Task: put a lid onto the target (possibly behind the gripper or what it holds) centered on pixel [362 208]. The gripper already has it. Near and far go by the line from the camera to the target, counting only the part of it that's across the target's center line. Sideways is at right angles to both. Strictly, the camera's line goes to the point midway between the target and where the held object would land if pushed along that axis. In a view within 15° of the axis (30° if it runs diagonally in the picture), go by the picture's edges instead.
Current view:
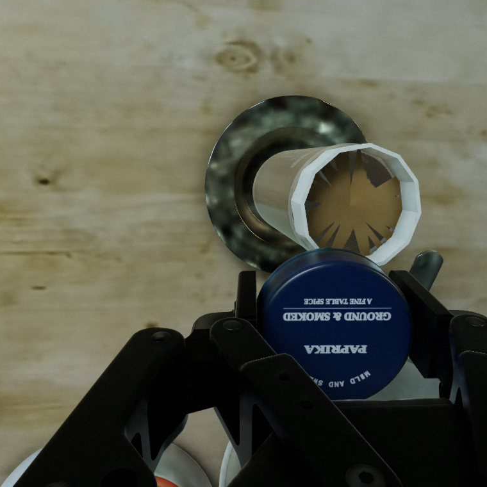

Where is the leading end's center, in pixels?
(326, 318)
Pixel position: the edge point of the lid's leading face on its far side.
(386, 351)
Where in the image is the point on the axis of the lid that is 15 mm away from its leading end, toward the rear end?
(335, 336)
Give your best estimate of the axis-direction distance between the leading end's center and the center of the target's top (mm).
4.8 mm
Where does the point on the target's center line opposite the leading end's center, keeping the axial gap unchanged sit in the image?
(368, 209)
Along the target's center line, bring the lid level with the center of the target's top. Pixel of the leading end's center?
(322, 313)
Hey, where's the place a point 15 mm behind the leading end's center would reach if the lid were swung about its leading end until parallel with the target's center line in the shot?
(342, 333)
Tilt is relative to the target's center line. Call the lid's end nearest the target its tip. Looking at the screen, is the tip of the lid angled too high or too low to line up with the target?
Too high
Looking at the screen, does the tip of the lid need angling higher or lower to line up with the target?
Lower
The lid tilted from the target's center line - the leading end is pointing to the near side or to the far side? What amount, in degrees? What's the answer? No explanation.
far side, 6°
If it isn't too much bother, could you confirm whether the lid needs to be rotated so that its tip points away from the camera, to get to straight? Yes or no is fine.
No
